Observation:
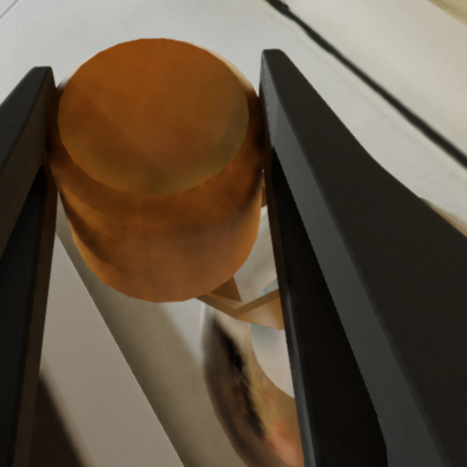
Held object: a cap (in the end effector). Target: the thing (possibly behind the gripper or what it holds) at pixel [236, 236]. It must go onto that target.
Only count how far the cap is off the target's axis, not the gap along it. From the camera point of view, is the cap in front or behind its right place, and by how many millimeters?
Behind, 6 mm
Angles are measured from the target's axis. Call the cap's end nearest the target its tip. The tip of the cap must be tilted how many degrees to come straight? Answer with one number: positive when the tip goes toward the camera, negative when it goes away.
+17°
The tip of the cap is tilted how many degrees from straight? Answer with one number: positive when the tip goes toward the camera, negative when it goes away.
-17°
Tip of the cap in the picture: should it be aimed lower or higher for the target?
higher
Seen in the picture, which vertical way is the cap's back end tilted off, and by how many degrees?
Up, 26°
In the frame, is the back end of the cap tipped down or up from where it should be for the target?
up
